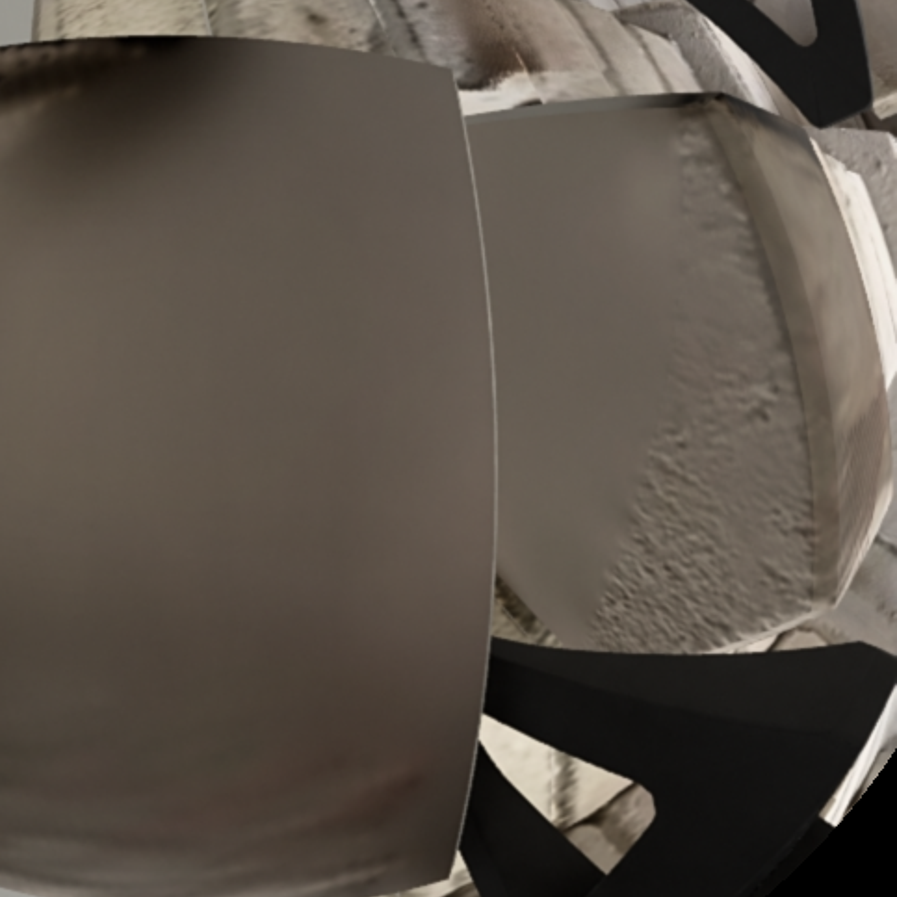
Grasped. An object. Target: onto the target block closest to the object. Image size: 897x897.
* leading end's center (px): [321, 467]
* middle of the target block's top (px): [534, 412]
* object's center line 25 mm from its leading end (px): [236, 467]
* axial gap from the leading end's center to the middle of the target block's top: 0.073 m
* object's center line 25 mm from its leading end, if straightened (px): [239, 487]
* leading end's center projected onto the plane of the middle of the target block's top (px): [519, 409]
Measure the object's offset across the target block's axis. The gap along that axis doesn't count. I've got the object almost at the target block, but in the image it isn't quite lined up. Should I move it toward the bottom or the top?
bottom
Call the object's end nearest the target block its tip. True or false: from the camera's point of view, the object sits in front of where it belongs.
False
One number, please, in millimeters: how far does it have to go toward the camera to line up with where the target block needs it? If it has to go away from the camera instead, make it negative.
+8 mm
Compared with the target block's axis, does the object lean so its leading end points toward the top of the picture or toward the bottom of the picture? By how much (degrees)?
13° down
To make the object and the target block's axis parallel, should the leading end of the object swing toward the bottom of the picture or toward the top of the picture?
up
